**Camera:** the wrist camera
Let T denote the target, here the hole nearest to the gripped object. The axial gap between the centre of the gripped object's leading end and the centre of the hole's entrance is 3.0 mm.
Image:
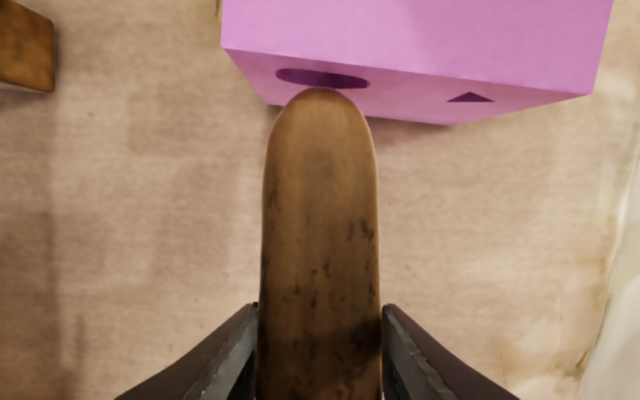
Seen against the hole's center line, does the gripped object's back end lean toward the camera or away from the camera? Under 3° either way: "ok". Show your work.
If it were straight, the gripped object would be seen about 77° from end-on
It's seen about 62° from end-on
Its back end leans 77 - 62 = 15° toward the camera, so its leading end points away from the camera
Answer: toward
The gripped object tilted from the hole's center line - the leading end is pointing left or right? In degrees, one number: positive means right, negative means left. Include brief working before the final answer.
Leading end at (321, 89)
50 mm back along its center line: (319, 235)
If it were straight, that would be at (306, 230)
The difference has a component of 12.8 px right
At about 2.88 px/mm, that's 12.8 / 2.88 = 4.4 mm
Its back end leans asin(4.4 / 50) = 5° that way, so its leading end points left
Answer: -5
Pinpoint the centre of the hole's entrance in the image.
(322, 80)
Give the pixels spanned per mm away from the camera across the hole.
0.8
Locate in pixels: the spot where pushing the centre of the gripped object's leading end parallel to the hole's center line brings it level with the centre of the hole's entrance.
(322, 80)
